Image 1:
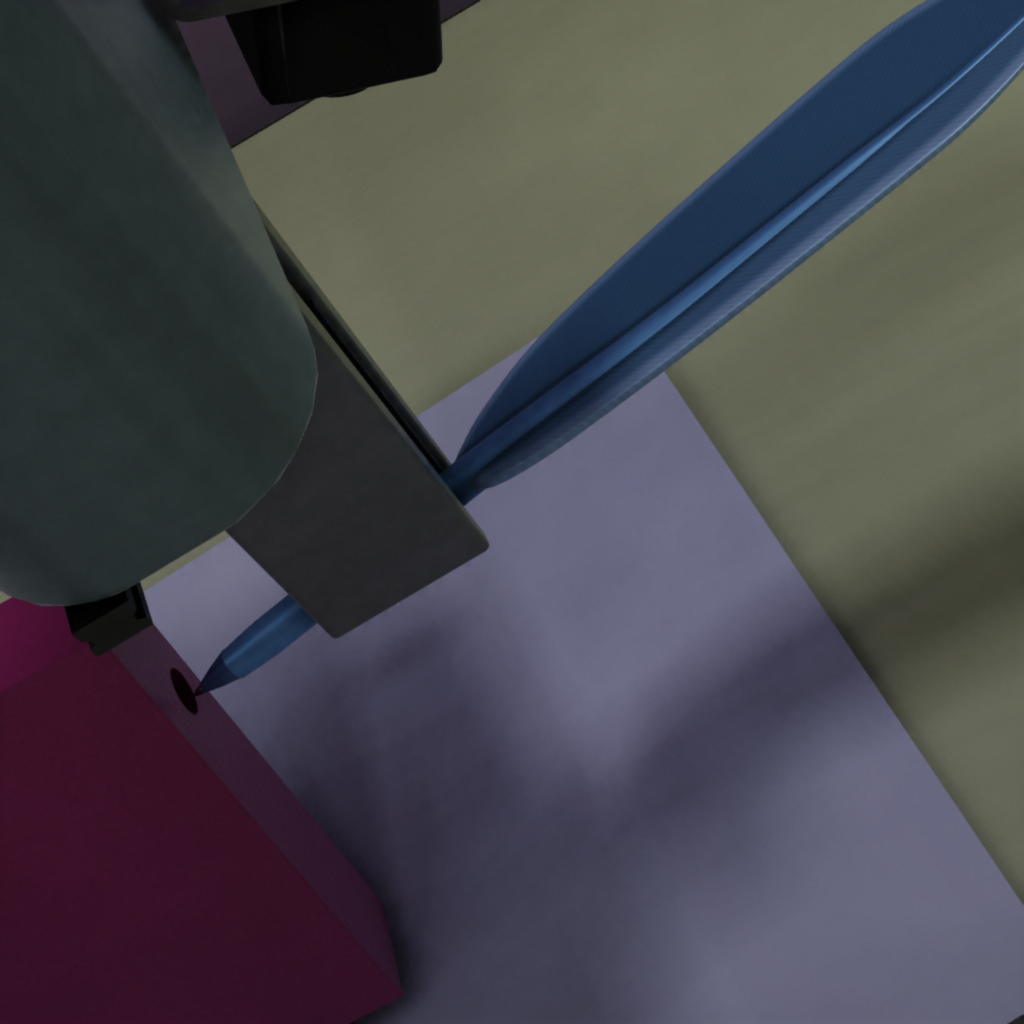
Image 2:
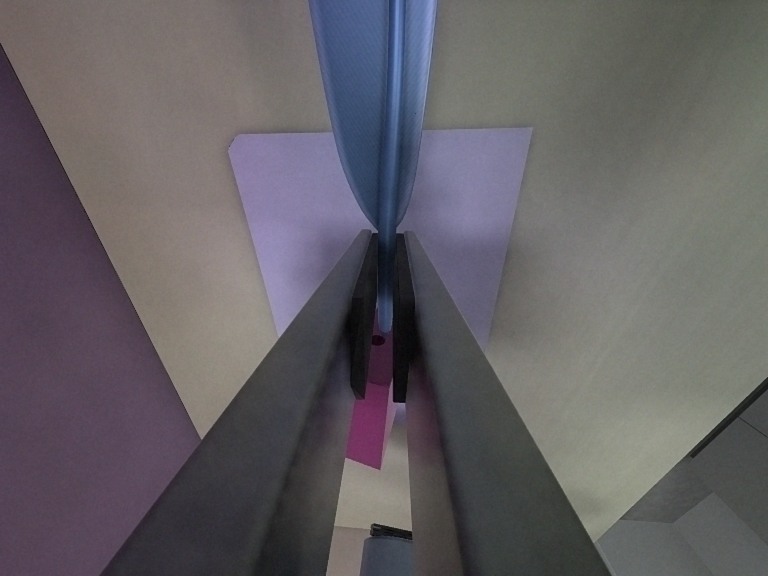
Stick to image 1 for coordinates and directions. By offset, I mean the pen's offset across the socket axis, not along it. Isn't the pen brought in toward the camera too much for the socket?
Yes
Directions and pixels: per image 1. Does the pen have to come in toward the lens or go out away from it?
out
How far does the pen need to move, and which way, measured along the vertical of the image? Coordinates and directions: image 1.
1.5 mm toward the top
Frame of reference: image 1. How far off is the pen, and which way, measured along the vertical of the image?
1.5 mm toward the bottom
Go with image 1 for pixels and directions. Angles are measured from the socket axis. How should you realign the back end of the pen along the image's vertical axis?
Tilt it down
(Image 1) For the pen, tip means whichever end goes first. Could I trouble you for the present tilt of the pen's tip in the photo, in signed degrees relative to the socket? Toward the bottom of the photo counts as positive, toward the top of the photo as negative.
+10.3°
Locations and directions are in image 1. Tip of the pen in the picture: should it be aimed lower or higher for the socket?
higher
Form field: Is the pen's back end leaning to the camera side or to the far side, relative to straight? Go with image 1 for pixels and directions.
The back end leans 6.7° to the camera side.
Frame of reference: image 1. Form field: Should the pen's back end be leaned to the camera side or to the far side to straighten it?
The back end should be leaned 6.7° to the far side.
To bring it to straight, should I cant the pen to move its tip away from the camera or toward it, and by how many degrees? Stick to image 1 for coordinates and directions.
Tip toward the camera, 6.7°
